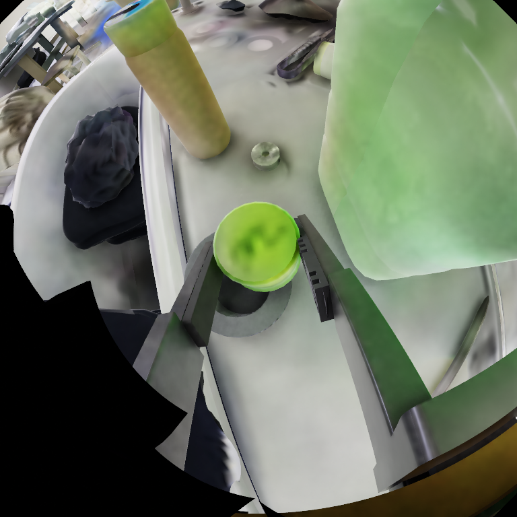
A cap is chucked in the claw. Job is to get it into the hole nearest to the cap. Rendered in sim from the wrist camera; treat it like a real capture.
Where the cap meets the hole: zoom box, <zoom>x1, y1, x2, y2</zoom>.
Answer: <zoom>130, 160, 370, 400</zoom>
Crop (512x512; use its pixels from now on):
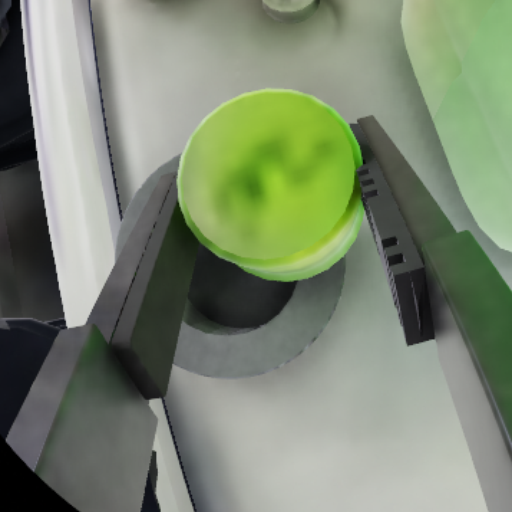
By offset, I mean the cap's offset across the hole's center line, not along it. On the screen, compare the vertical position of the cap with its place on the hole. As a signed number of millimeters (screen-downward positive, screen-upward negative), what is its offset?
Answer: -13 mm
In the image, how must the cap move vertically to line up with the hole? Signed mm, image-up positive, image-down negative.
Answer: -13 mm
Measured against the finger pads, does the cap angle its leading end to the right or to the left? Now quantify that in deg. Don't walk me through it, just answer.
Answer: 0.3° right
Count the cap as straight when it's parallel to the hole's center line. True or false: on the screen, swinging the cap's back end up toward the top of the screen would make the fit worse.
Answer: True
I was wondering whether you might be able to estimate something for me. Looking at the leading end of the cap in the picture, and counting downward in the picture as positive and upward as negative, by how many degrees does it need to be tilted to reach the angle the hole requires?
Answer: -3.0°
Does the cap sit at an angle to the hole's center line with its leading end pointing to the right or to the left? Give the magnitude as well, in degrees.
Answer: 3.1° right
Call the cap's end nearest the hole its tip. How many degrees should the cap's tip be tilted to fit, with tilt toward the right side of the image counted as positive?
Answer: -3.1°
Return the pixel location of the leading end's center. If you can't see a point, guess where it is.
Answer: [286, 203]
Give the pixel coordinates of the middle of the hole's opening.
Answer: [223, 259]
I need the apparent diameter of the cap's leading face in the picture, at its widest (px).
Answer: 155
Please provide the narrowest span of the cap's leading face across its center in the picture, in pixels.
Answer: 150
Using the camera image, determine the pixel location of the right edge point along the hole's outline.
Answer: [301, 258]
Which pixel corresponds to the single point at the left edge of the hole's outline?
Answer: [151, 258]
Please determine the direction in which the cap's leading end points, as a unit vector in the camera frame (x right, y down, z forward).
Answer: [0.19, 0.19, 0.96]
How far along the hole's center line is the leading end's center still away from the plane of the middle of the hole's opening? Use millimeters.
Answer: Unclear from nearly end-on: about 0 to 6 mm. A look from the side would settle it.
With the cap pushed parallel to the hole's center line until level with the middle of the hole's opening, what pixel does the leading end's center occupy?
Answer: [287, 205]
